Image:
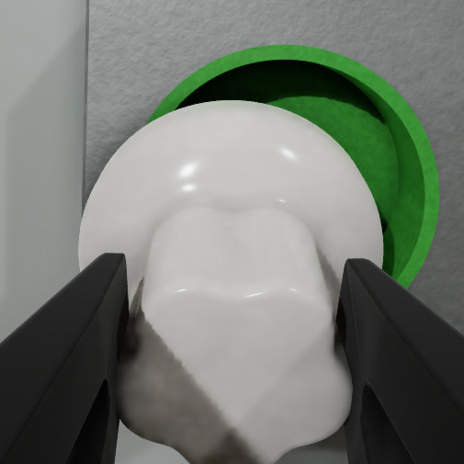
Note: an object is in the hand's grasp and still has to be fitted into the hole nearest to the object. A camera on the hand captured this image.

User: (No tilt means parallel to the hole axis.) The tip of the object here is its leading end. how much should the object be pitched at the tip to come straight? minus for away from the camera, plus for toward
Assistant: -10°
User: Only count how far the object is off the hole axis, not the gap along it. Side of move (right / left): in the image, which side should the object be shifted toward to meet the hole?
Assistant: Right
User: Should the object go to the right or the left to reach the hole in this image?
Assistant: The right
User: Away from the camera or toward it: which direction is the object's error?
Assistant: Away from the camera.
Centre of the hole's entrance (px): [282, 202]
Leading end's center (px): [230, 237]
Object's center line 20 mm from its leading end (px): [232, 305]
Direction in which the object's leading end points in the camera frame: [-0.01, -0.29, 0.96]
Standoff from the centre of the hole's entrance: 4.9 mm
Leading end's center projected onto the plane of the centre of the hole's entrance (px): [230, 228]
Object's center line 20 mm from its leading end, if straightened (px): [230, 283]
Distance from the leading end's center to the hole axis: 10.7 mm
